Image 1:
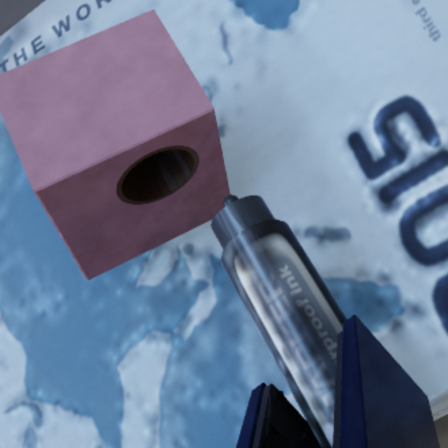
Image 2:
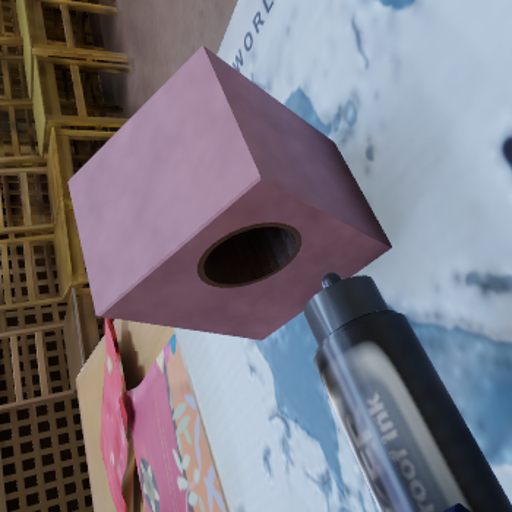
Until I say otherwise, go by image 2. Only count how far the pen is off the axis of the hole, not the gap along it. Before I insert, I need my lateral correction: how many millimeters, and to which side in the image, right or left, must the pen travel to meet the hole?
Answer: 14 mm, left
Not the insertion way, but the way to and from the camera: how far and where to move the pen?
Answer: 4 mm farther from the camera
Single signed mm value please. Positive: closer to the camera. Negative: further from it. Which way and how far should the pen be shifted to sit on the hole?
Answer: -4
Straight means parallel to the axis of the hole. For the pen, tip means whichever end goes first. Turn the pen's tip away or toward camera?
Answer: away
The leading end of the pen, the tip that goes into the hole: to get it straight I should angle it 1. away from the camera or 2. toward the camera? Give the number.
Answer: 1
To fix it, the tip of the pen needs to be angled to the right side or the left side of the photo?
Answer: It needs to be angled to the right side.
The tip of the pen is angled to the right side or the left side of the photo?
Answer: It is angled to the left side.
